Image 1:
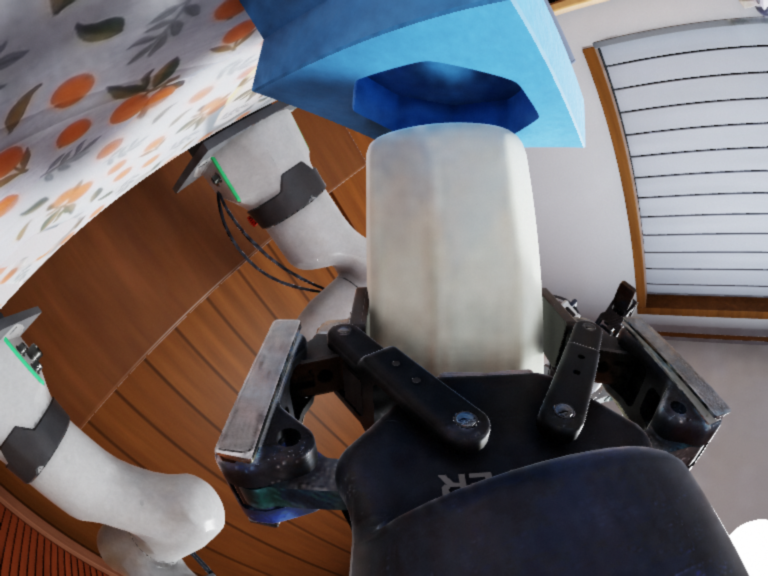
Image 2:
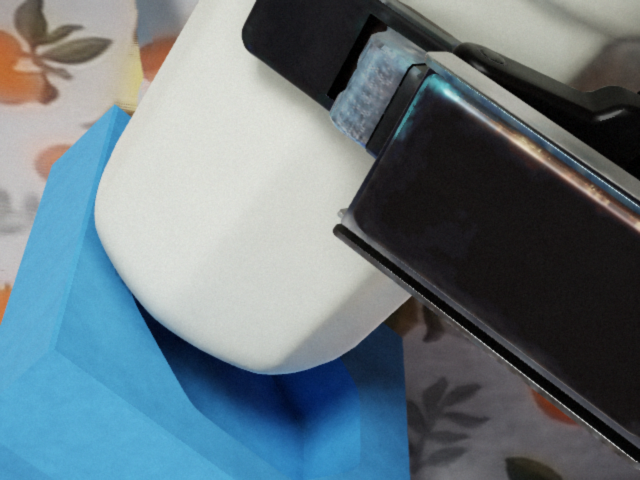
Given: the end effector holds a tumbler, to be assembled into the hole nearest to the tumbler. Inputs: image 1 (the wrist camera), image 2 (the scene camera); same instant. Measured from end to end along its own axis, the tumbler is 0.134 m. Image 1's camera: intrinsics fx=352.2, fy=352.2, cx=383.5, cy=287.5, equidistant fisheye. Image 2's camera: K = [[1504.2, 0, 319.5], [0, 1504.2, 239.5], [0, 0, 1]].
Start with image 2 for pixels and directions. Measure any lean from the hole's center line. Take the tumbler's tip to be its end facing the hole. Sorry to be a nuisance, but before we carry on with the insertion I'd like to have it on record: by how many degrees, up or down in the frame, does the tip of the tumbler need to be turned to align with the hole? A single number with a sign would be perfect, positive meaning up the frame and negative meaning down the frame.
+8°
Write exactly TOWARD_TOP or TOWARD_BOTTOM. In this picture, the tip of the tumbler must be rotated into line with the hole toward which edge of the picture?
TOWARD_TOP
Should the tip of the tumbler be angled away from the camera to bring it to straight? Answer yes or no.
no
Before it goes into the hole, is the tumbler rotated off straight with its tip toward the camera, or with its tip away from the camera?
It's rotated with its tip away from the camera.
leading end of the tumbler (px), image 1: [442, 140]
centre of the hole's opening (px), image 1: [443, 110]
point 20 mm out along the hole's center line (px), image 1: [439, 158]
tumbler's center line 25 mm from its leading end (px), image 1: [447, 196]
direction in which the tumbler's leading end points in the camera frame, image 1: [-0.08, -0.98, -0.20]
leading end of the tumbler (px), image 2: [218, 264]
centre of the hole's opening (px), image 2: [252, 345]
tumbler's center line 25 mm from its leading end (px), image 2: [278, 190]
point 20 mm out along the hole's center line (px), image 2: [314, 294]
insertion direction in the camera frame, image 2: [-0.70, 0.59, 0.40]
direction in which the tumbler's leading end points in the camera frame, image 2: [-0.55, 0.65, 0.52]
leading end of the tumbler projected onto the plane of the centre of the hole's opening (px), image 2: [201, 279]
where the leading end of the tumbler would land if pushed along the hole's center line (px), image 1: [443, 127]
